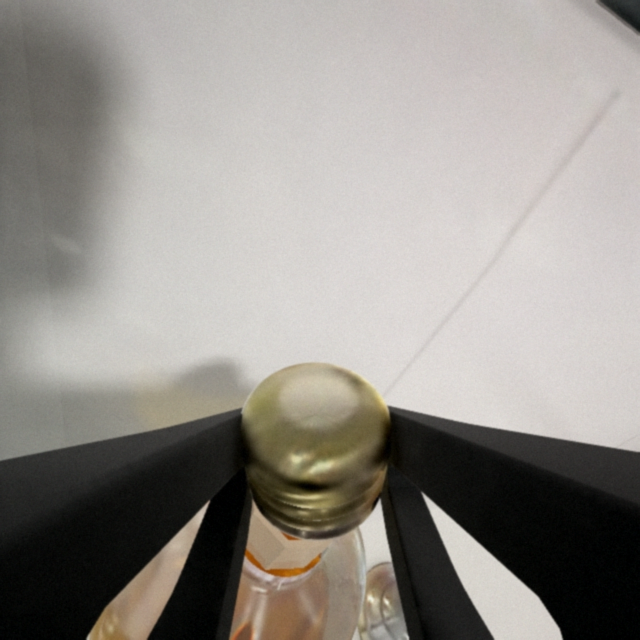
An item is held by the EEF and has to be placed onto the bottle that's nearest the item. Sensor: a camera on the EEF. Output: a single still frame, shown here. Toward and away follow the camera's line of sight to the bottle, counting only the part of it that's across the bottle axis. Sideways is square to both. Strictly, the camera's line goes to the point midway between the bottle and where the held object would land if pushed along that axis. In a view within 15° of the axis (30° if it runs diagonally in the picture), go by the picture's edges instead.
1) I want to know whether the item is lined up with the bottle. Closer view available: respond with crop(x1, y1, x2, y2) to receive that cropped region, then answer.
crop(220, 350, 470, 600)
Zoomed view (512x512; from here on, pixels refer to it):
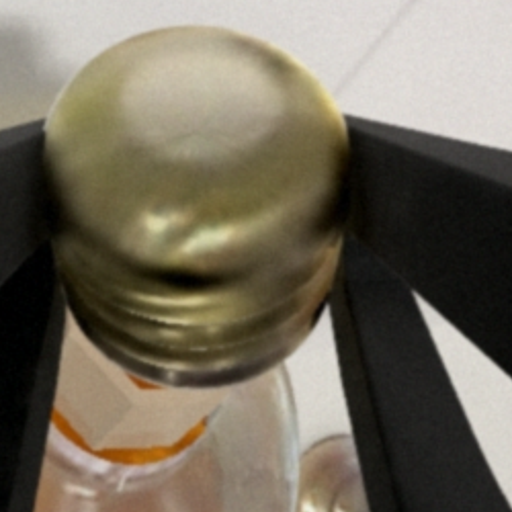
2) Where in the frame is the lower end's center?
[197, 239]
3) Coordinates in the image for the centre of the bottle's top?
[169, 291]
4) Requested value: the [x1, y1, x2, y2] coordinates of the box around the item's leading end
[57, 125, 335, 389]
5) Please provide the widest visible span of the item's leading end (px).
277 px
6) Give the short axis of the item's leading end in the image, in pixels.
264 px
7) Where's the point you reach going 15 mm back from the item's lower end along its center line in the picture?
[200, 157]
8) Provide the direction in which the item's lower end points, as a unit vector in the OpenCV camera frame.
[-0.03, 0.76, 0.65]
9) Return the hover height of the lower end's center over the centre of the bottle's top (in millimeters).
8 mm
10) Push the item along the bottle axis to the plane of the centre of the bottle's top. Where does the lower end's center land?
[172, 271]
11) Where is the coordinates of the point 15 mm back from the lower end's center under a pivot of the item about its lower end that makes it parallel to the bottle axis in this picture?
[255, 164]
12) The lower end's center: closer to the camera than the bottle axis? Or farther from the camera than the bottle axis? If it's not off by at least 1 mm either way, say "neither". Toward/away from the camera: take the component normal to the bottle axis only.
Farther
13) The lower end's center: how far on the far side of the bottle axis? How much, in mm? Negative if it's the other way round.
2
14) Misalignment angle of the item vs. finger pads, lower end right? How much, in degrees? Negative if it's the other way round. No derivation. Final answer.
-1
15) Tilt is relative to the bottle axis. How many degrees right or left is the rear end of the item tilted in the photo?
16° left.
